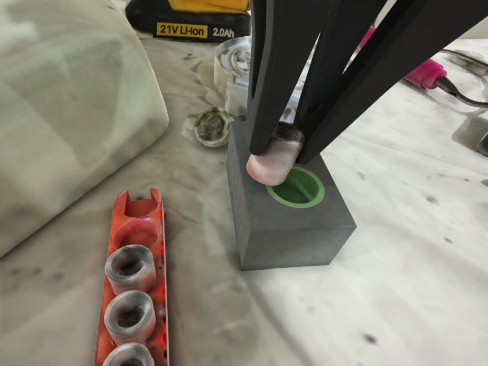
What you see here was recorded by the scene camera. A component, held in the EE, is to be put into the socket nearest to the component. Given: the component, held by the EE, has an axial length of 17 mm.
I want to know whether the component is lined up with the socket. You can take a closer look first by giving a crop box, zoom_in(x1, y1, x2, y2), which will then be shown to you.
zoom_in(140, 40, 350, 250)
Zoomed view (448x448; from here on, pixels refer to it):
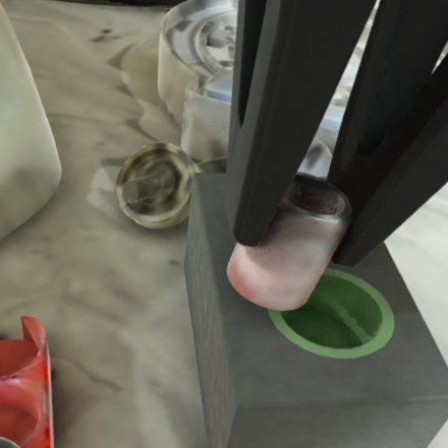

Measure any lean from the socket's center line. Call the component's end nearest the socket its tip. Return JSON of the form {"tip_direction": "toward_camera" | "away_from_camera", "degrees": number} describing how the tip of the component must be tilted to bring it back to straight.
{"tip_direction": "away_from_camera", "degrees": 7}

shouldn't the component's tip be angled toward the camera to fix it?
no

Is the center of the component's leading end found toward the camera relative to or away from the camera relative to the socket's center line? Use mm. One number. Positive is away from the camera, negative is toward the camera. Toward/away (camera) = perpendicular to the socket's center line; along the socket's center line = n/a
-5

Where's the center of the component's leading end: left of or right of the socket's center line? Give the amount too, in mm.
left, 11 mm

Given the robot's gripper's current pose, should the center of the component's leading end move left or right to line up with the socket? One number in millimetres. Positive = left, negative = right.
-11
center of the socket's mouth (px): x=330, y=309
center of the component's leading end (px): x=268, y=280
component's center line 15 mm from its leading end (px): x=304, y=203
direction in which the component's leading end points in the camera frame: [-0.29, 0.72, 0.63]
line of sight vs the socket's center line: 47°
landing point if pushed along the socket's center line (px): x=261, y=309
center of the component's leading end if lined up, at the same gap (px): x=341, y=281
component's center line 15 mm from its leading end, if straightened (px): x=288, y=204
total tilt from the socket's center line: 10°
